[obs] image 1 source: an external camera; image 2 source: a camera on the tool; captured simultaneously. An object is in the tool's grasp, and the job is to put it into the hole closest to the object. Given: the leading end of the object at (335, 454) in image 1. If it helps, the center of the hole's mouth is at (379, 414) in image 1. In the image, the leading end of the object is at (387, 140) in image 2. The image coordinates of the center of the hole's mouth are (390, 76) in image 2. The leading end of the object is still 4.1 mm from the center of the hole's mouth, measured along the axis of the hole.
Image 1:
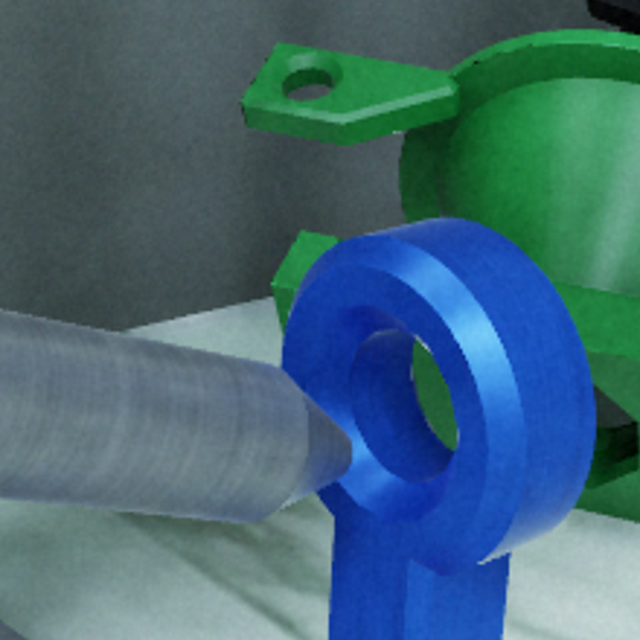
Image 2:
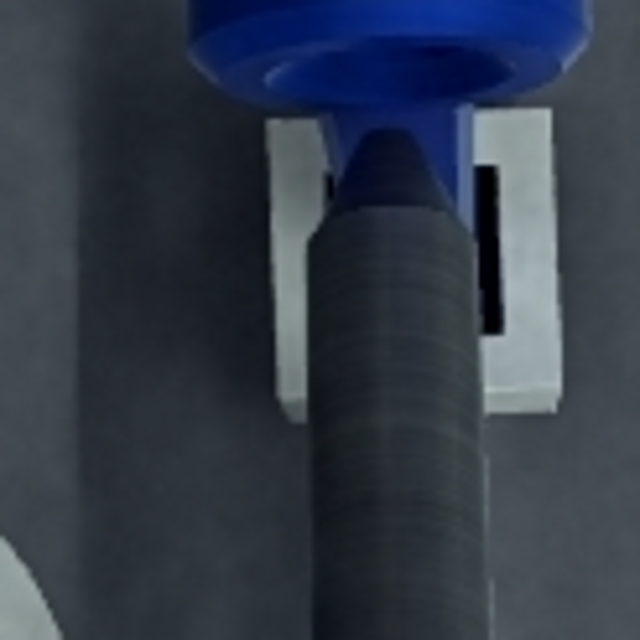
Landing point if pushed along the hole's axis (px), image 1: (373, 441)
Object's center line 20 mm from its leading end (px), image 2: (394, 386)
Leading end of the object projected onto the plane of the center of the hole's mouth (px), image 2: (385, 84)

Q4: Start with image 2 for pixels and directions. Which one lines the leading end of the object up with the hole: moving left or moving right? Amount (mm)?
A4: 0.3 mm right
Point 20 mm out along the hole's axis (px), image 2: (401, 359)

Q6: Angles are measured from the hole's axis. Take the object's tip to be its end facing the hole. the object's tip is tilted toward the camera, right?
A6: no

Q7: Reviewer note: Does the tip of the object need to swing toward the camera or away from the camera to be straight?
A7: The tip needs to swing 22.7° toward the camera.
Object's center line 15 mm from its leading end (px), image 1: (192, 433)
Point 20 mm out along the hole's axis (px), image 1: (170, 484)

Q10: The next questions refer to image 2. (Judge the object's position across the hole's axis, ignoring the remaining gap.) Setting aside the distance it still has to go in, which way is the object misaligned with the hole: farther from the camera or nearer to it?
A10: Farther

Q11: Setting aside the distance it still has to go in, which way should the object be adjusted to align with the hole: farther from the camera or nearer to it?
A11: Nearer

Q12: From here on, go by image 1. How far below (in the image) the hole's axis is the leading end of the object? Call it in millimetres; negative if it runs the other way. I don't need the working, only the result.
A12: 1.9

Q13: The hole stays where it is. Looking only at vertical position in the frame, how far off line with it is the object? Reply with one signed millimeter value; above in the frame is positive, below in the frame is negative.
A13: -1.9 mm
